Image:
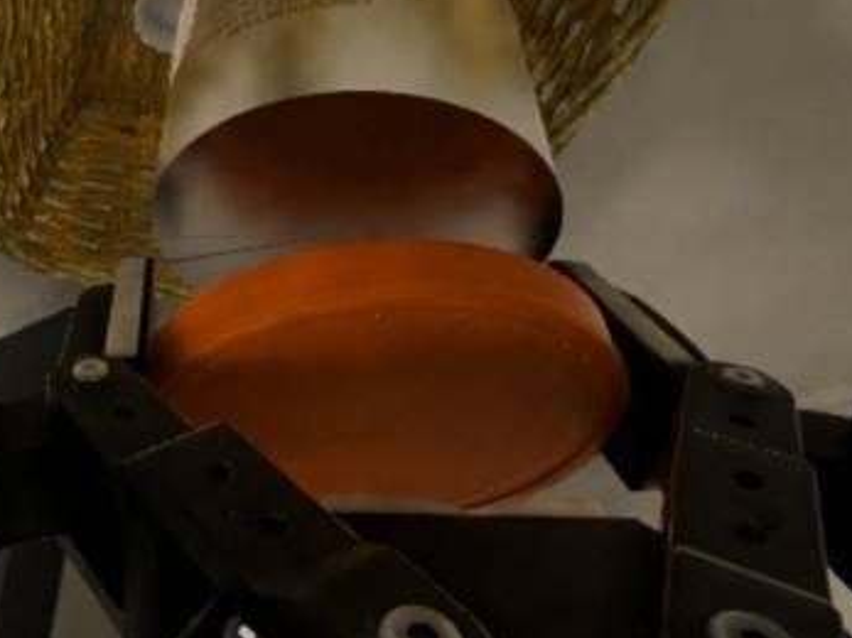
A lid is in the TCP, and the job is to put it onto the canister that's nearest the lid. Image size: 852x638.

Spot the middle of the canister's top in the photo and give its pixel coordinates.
[347, 233]
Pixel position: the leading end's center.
[364, 383]
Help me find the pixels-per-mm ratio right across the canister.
5.6
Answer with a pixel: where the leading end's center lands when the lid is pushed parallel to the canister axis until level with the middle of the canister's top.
[357, 256]
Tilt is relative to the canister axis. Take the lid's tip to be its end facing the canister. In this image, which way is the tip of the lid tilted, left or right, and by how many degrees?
Left, 7 degrees
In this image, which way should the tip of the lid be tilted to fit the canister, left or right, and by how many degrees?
Right, 7 degrees
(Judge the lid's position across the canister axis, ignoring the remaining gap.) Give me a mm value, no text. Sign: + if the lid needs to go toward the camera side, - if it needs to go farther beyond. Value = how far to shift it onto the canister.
7
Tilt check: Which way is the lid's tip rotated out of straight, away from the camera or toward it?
The tip is rotated 3° away from the camera.
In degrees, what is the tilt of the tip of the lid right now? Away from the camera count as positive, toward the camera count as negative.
+3°
